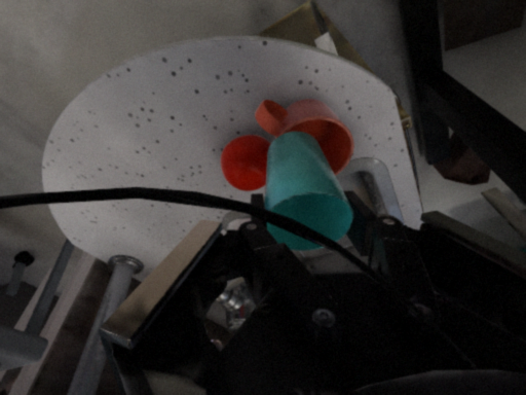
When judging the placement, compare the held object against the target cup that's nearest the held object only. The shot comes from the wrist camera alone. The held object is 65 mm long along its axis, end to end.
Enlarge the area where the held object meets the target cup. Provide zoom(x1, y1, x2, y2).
zoom(210, 70, 410, 270)
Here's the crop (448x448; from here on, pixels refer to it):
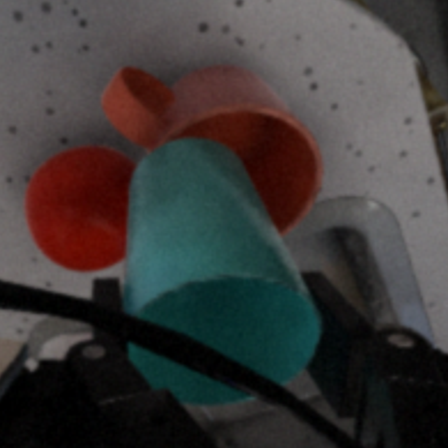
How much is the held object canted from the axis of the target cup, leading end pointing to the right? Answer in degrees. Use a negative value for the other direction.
-1
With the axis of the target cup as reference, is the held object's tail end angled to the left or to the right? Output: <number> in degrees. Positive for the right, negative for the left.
1
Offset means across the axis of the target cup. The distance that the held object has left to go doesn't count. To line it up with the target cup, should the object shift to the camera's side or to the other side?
the other side
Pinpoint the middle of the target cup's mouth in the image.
(231, 188)
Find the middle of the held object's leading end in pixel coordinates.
(187, 187)
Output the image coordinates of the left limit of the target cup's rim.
(149, 206)
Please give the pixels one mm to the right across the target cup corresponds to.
3.2
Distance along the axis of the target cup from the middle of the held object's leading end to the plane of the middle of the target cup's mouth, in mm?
3.0 mm
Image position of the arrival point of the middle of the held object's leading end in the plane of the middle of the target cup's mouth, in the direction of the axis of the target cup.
(186, 181)
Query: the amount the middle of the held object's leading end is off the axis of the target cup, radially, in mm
14.8 mm
